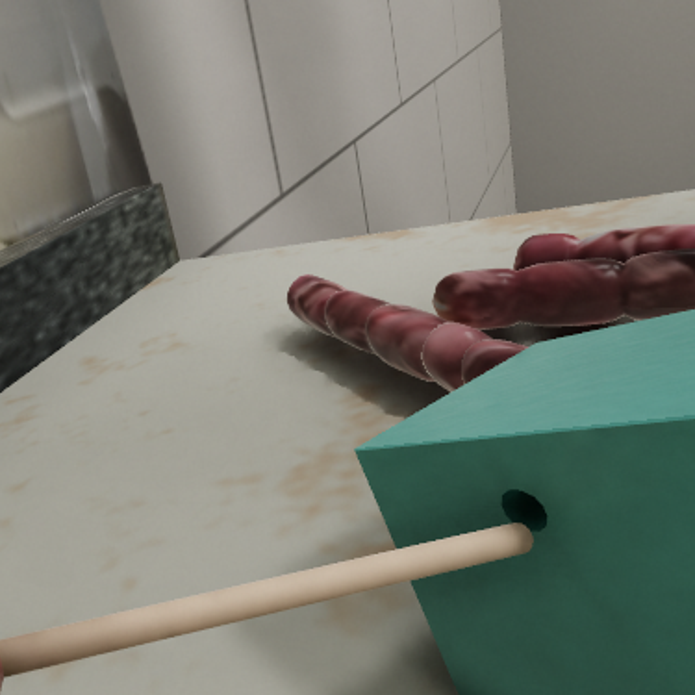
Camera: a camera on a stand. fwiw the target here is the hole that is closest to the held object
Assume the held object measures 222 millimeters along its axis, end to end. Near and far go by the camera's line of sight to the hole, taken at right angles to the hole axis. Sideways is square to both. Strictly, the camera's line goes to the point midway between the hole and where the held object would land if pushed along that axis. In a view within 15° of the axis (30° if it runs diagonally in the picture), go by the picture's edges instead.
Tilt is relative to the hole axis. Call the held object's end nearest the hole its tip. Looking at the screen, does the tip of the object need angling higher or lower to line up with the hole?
Higher
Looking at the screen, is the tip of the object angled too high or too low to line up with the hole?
Too low
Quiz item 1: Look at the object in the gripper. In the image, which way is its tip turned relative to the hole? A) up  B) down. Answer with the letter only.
B
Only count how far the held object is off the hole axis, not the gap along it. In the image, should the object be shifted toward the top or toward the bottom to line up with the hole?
Toward the top
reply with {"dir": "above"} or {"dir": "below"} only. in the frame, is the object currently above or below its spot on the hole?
{"dir": "below"}
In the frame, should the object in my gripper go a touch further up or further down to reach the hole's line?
up
